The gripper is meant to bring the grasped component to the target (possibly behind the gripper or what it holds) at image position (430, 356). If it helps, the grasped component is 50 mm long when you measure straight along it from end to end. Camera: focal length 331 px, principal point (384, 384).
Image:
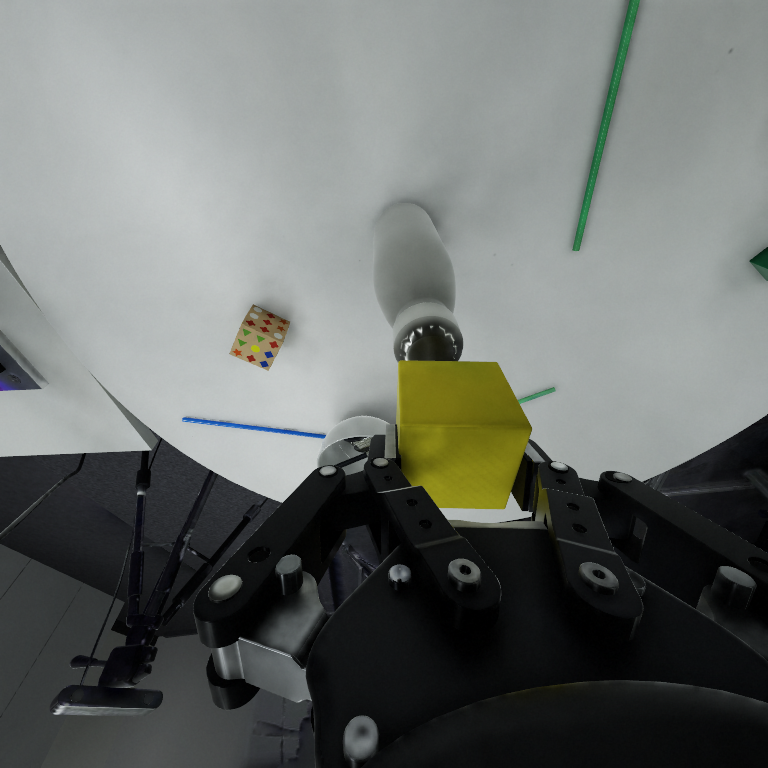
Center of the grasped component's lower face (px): (442, 399)
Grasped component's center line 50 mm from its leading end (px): (458, 471)
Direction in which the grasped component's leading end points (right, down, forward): [0.02, -0.55, 0.83]
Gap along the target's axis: 31.2 mm
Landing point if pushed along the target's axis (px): (434, 365)
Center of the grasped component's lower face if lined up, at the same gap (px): (437, 390)
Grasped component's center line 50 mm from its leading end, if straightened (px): (461, 480)
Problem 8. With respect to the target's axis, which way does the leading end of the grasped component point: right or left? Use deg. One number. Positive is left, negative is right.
-1
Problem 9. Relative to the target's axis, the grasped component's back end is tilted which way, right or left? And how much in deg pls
Left, 1°
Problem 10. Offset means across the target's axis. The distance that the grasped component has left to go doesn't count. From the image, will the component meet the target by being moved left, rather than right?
Yes
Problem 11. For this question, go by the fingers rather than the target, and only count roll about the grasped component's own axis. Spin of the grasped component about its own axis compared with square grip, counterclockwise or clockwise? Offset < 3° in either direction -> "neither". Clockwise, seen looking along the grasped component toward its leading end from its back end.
neither
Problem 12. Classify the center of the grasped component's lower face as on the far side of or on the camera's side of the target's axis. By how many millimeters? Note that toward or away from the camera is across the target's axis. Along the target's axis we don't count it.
Far side, 7.4 mm
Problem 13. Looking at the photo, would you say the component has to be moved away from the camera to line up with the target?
No
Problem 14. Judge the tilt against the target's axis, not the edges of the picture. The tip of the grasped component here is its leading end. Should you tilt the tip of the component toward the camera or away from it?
toward
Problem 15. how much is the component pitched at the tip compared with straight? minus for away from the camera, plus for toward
-7°
